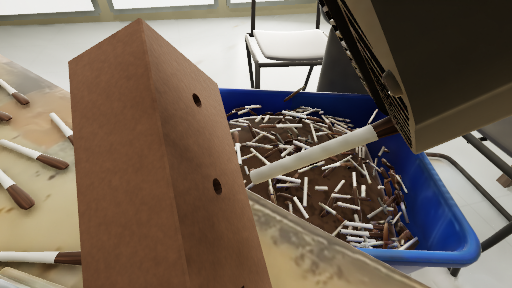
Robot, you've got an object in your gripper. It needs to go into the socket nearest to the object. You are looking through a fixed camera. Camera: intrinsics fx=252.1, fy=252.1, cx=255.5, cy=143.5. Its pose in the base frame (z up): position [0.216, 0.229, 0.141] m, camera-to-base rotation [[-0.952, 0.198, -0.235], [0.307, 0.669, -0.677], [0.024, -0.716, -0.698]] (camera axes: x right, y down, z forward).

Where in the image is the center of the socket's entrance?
(217, 186)

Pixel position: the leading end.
(252, 178)

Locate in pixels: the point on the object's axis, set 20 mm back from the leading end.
(309, 156)

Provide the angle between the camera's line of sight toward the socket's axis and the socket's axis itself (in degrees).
64

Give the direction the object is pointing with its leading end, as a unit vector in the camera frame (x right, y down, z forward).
[-0.88, 0.37, 0.28]

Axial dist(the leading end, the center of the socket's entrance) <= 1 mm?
No

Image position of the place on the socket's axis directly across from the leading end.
(249, 175)

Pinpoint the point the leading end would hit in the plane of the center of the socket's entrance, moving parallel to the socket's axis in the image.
(221, 189)

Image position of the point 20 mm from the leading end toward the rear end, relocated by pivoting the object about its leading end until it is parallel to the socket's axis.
(309, 158)

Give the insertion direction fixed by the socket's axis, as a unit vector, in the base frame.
[0.86, -0.22, -0.45]

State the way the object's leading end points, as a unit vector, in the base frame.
[0.85, -0.21, -0.49]

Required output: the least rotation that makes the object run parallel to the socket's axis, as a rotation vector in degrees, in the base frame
[-1, -2, 0]

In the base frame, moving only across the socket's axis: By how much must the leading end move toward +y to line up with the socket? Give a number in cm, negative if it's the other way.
0.01

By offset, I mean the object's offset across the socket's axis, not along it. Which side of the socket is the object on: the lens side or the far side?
the far side

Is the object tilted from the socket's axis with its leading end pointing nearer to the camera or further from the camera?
Further

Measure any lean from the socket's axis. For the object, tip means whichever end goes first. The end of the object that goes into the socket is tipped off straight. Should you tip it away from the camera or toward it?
toward

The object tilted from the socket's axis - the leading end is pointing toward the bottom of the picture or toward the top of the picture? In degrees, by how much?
1 degree down
